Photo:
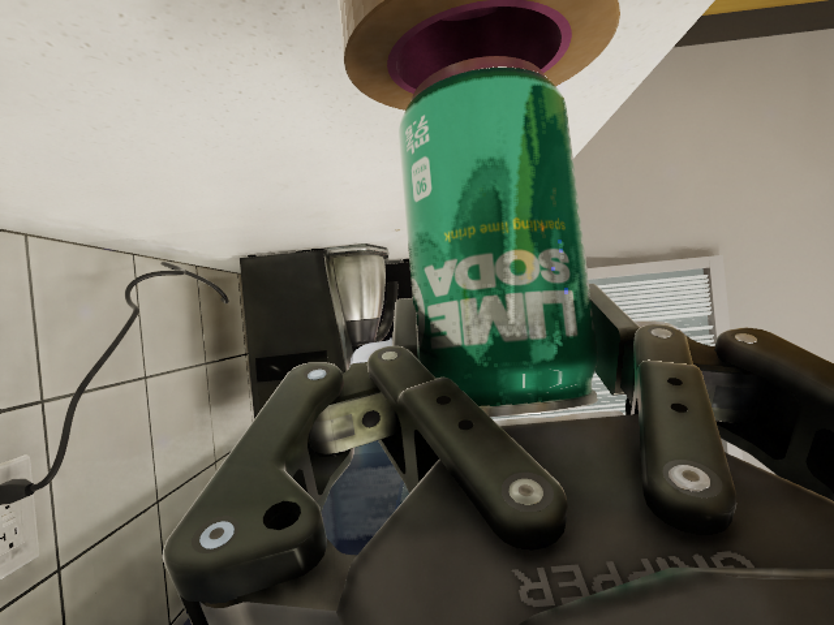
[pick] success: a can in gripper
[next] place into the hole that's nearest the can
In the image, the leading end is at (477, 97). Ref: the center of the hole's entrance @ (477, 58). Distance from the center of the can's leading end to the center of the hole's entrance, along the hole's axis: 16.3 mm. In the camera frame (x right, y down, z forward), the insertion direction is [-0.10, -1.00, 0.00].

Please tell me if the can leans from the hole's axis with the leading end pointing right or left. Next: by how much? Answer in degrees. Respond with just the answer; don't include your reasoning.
0°
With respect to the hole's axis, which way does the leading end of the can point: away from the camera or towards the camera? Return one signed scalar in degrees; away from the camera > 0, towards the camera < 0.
+6
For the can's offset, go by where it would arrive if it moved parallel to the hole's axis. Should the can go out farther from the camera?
Yes
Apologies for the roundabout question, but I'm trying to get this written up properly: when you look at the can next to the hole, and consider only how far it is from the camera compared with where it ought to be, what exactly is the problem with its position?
It's too close to the camera
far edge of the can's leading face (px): (480, 128)
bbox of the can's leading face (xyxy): [409, 54, 547, 130]
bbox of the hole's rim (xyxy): [396, 6, 561, 96]
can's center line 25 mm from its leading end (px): (484, 166)
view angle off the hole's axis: 63°
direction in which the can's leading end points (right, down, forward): [-0.09, -0.99, 0.10]
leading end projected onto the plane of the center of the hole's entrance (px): (472, 51)
